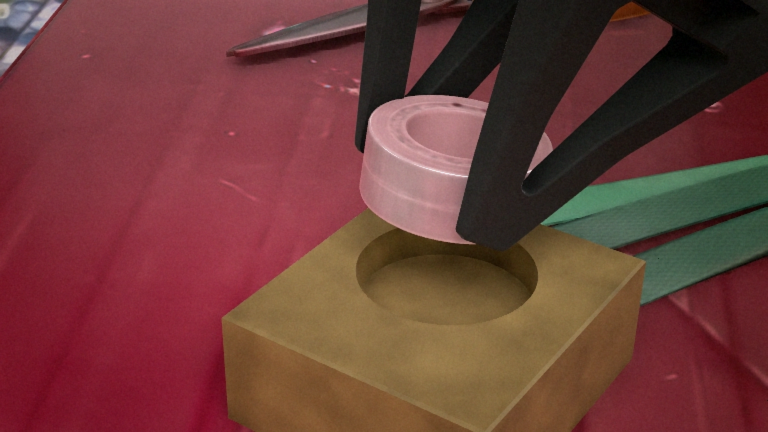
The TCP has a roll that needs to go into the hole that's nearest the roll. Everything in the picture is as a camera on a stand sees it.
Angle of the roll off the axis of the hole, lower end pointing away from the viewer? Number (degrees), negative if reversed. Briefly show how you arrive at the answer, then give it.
If it were straight, the roll would be seen about 59° from end-on
It's seen about 63° from end-on
Its tail end leans 63 - 59 = 4° away from the viewer, so its lower end points toward the viewer
Answer: -4
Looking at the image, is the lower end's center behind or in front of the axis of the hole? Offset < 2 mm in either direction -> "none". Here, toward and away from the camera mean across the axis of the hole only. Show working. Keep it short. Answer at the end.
Lower end at (449, 198), hole at (446, 270)
Gap along the axis ≈ 17.3 mm
Pushed straight in, it lands at (446, 261)
Its miss has a component of 9.1 px away from the viewer
Scale that way ≈ 2.41 px/mm
Offset = 9.1 / 2.41 = 3.8 mm
Answer: behind
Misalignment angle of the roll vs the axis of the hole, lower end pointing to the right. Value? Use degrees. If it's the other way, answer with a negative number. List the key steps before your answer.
Lower end at (449, 198)
10 mm back along its center line: (456, 159)
If it were straight, that would be at (450, 160)
The difference has a component of 5.2 px to the right
At about 4.47 px/mm, that's 5.2 / 4.47 = 1.2 mm
Its tail end leans asin(1.2 / 10) = 7° that way, so its lower end points to the left
Answer: -7
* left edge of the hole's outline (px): (355, 265)
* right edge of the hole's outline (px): (538, 274)
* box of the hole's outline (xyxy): [356, 221, 538, 324]
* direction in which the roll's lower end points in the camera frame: [-0.13, 0.87, 0.48]
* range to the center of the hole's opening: 30.1 cm
